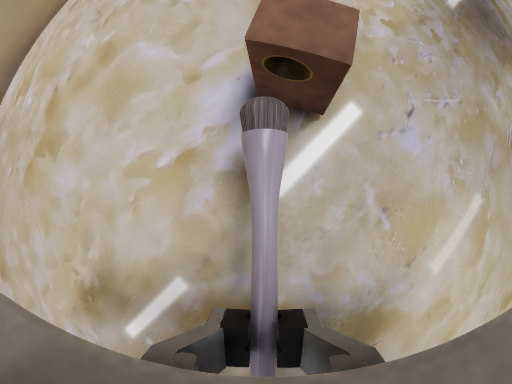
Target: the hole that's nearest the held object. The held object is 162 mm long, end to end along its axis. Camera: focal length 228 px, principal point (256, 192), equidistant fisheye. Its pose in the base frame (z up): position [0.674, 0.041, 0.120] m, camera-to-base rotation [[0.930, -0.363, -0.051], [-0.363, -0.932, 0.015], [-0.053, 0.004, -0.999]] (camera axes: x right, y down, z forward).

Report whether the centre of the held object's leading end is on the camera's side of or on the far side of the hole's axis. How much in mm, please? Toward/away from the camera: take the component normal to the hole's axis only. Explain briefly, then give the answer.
Leading end at (264, 98), hole at (286, 69)
Gap along the axis ≈ 17.5 mm
Pushed straight in, it lands at (277, 58)
Its miss has a component of 6.9 px towards the camera
Scale that way ≈ 1.3 px/mm
Offset = 6.9 / 1.3 = 5.3 mm
Answer: 5.3 mm to the camera's side

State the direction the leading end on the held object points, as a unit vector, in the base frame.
[0.36, 0.93, 0.00]

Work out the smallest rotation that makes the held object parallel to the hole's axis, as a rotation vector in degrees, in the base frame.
[0, 0, -17]

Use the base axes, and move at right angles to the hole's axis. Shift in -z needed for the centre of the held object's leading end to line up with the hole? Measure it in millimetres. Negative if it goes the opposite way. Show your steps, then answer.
Move right ≈ 4.7 mm, along [0.79, -0.61, -0.10]
Move away from the camera ≈ 5.3 mm, along [-0.08, 0.06, -0.99]
z: 4.7 × -0.1 + 5.3 × -0.99 = -5.7 mm
Answer: 5.7

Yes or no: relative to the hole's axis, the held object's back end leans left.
No

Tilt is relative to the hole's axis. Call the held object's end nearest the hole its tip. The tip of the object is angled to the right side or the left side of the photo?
It is angled to the left side.

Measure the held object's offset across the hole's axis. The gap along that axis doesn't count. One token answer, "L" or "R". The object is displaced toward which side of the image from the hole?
L

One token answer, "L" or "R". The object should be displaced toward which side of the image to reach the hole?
R

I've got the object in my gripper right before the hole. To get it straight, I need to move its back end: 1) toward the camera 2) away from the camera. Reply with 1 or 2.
2

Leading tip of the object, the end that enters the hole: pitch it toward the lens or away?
Toward the lens

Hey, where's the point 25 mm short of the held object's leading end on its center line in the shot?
(264, 169)

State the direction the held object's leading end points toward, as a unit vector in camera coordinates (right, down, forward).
[0.00, -1.00, 0.00]

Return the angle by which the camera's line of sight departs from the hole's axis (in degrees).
59

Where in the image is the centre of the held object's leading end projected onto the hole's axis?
(275, 107)
